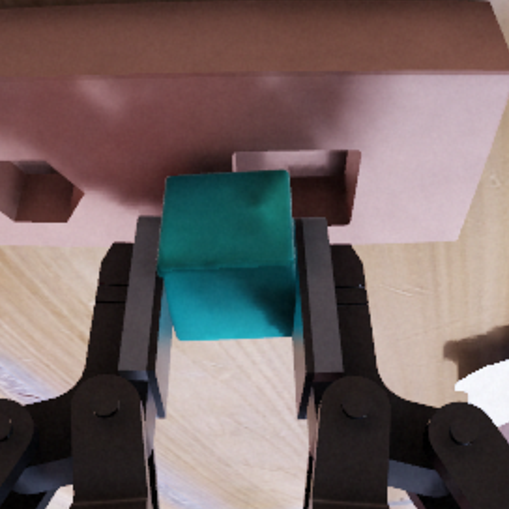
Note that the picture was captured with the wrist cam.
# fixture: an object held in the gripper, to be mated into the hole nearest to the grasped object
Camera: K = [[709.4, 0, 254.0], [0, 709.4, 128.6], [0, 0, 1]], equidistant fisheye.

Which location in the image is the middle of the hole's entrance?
[295, 191]

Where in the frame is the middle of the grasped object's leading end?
[232, 212]

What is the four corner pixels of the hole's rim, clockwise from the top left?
[231, 151], [362, 149], [350, 225], [236, 227]

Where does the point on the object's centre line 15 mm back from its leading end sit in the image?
[231, 265]

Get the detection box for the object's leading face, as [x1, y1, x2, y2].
[164, 165, 293, 252]

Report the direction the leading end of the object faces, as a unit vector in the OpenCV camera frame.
[-0.01, -0.66, 0.75]

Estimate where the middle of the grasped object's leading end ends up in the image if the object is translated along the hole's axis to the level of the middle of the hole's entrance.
[232, 197]

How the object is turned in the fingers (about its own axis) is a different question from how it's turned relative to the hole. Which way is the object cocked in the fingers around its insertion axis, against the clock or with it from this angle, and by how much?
Against the clock, 5°

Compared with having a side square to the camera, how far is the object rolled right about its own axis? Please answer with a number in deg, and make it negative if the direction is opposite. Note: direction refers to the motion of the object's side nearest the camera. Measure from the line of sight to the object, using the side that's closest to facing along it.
-6

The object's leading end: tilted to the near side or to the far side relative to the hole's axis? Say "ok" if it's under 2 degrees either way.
far side

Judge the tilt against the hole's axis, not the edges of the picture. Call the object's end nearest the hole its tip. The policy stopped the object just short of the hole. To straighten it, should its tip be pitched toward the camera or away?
Its tip should be pitched toward the camera.
